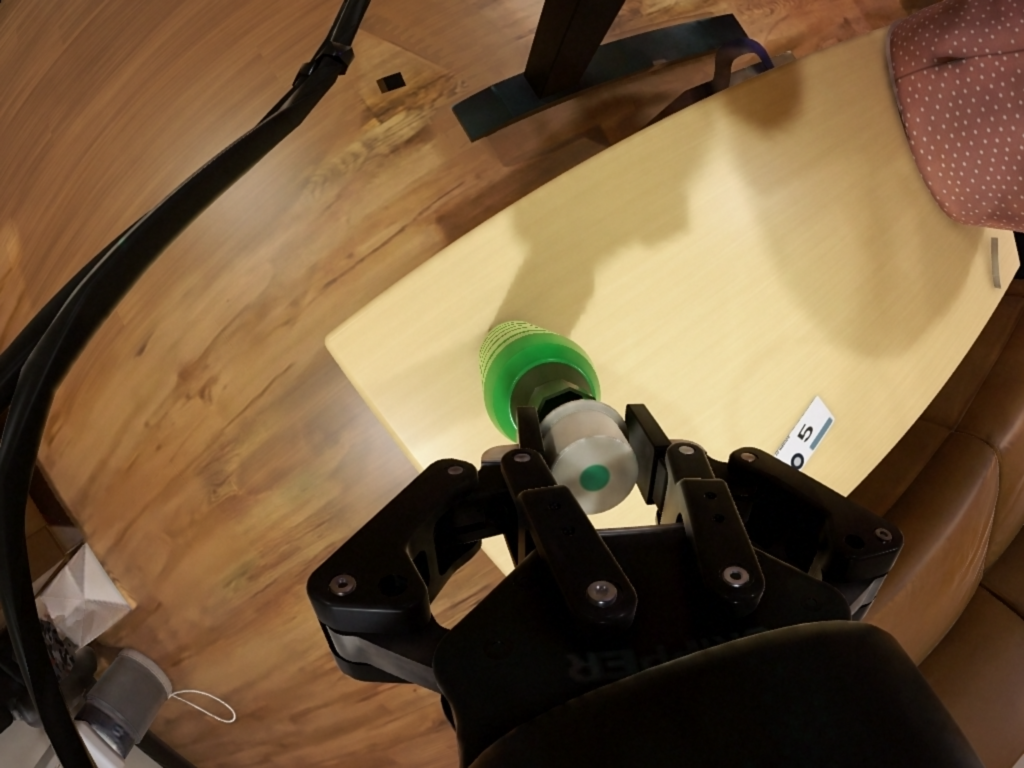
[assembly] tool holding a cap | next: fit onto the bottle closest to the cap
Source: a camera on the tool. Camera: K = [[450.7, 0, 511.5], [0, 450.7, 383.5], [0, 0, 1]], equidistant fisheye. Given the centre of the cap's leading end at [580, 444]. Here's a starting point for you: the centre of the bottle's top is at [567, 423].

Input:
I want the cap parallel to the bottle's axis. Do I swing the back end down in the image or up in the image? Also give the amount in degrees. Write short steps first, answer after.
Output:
Leading end at [580, 444]
20 mm back along its center line: [593, 472]
If it were straight, that would be at [595, 463]
The difference has a component of 9.3 px down in the image
At about 2.86 px/mm, that's 9.3 / 2.86 = 3.3 mm
Its back end leans asin(3.3 / 20) = 9° that way, so its leading end points up in the image
Answer: 9° up
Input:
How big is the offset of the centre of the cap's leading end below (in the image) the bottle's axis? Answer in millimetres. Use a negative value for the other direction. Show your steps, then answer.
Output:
Leading end at [580, 444], bottle at [567, 423]
Gap along the axis ≈ 14.0 mm
Pushed straight on, it lands at [572, 433]
Its miss has a component of 10.1 px down in the image
Scale that way ≈ 2.44 px/mm
Offset = 10.1 / 2.44 = 4.1 mm
Answer: 4.1
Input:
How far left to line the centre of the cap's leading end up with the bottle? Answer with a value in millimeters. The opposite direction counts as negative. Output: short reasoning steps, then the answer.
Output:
Leading end at [580, 444], bottle at [567, 423]
Gap along the axis ≈ 14.0 mm
Pushed straight on, it lands at [572, 433]
Its miss has a component of 4.7 px right
Scale that way ≈ 2.48 px/mm
Offset = 4.7 / 2.48 = 1.9 mm
Answer: 1.9
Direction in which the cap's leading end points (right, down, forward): [-0.06, -0.34, 0.94]
